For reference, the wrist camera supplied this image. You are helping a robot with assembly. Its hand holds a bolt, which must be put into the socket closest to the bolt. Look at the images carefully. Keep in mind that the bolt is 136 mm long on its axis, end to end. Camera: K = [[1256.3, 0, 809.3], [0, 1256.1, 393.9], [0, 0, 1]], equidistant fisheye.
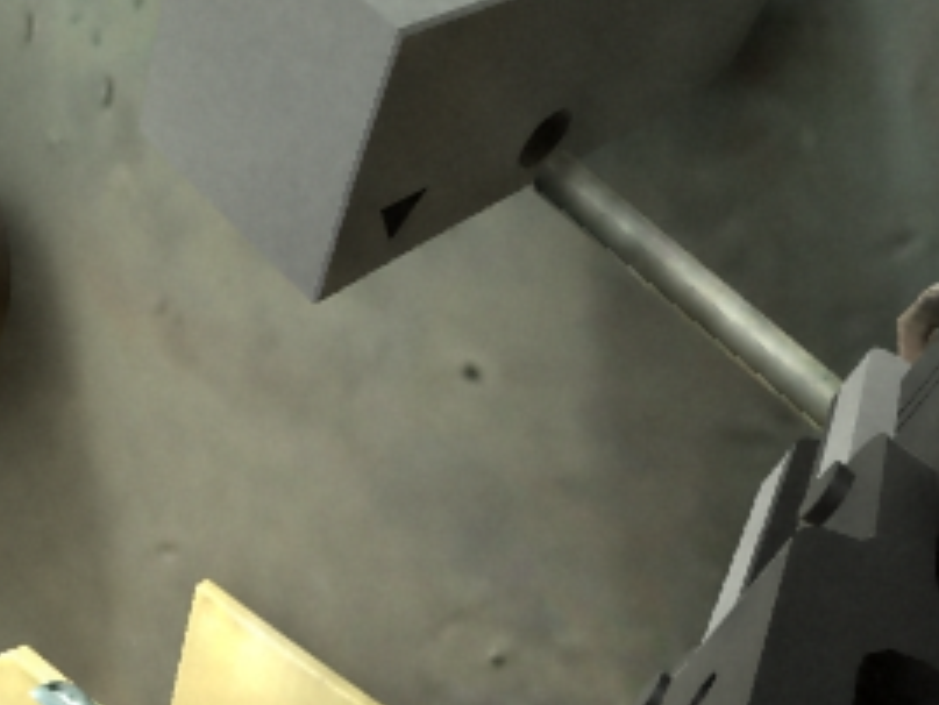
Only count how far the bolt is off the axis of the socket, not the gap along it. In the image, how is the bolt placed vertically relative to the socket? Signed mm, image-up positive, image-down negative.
-2 mm

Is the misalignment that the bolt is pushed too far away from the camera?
Yes

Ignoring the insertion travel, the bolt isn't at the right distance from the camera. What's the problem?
It's too far from the camera.
